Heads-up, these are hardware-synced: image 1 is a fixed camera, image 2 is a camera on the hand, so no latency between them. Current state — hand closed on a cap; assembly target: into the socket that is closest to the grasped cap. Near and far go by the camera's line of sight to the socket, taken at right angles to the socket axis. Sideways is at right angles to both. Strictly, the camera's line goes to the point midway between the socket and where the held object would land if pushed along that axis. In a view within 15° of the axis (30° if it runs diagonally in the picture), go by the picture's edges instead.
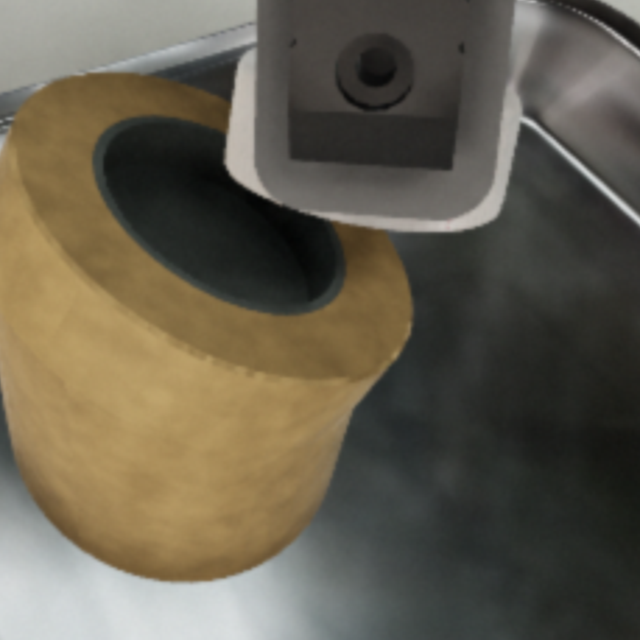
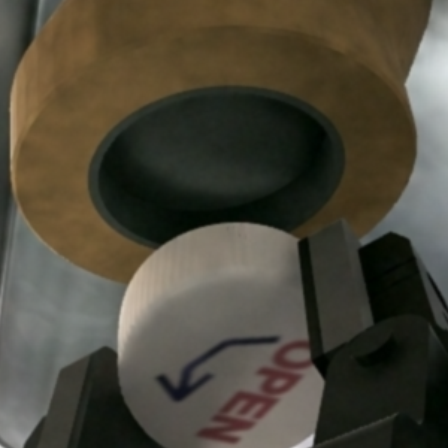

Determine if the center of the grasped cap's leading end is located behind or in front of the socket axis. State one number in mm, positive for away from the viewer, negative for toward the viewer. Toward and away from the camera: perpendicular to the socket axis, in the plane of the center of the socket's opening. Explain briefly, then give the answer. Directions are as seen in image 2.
Image 2: leading end at (232,323), socket at (218,176)
Image 1: leading end at (362,178), socket at (225,208)
Let g be the gap along the axis, d the offset away from image 2's camera, and s the offset to the right in image 2
s ≈ -0.6 mm
In image 2 it looks 20.8 mm out along the axis: 0.77 g + 0.64 d = 20.8
In image 1 it looks 11.6 mm across the axis (right is positive): 0.93 d + 0.38 s = 11.6
Solving: g = 16.4 mm, d = 12.7 mm
=> 12.7
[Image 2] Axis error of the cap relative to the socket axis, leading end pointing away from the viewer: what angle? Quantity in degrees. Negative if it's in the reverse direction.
25
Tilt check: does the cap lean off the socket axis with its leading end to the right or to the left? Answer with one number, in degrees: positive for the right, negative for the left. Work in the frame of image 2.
1
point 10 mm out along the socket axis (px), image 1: (262,149)
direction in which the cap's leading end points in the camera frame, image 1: [-0.12, 0.92, 0.38]
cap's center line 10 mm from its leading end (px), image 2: (236,362)
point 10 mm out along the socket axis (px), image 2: (225,232)
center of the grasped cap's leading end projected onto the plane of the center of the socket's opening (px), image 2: (220,231)
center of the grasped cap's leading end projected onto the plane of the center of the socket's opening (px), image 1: (292,276)
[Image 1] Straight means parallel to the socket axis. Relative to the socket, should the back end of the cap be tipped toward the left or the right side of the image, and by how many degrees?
Toward the right side, 24 degrees
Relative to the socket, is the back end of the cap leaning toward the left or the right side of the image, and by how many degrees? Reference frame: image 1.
Toward the left side, 24 degrees
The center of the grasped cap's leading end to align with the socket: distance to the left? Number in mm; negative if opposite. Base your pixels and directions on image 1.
11.8
